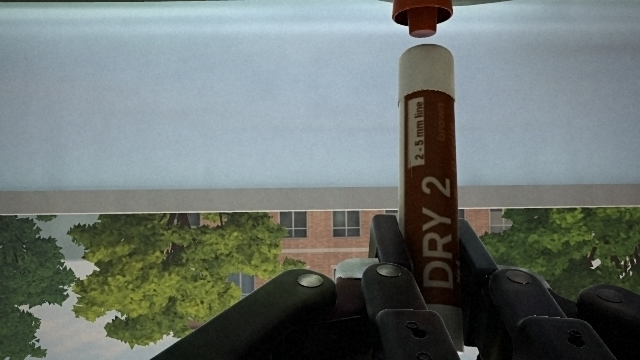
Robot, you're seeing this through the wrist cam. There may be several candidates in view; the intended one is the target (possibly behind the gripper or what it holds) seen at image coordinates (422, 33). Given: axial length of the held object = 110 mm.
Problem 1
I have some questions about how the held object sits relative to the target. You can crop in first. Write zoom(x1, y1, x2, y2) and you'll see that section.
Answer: zoom(340, 10, 500, 170)
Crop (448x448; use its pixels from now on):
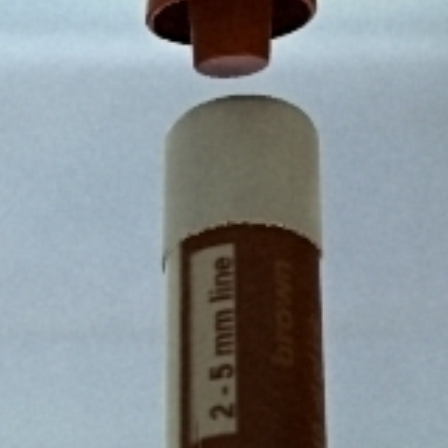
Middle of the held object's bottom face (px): (239, 137)
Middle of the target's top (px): (231, 67)
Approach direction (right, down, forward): [-0.02, -1.00, 0.06]
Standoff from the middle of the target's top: 6.2 mm
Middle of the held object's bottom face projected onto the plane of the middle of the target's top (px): (238, 85)

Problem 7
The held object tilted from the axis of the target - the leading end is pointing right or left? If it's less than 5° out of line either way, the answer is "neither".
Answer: neither

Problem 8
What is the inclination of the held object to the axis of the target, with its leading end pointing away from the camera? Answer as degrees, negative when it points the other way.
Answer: 19

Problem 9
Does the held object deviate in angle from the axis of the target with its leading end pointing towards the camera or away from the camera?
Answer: Away

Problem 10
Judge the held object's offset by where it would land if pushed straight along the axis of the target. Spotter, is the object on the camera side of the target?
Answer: No

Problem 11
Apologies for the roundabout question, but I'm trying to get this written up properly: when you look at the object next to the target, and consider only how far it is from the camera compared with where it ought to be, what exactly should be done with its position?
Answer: Move it closer to the camera
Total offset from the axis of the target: 6.9 mm
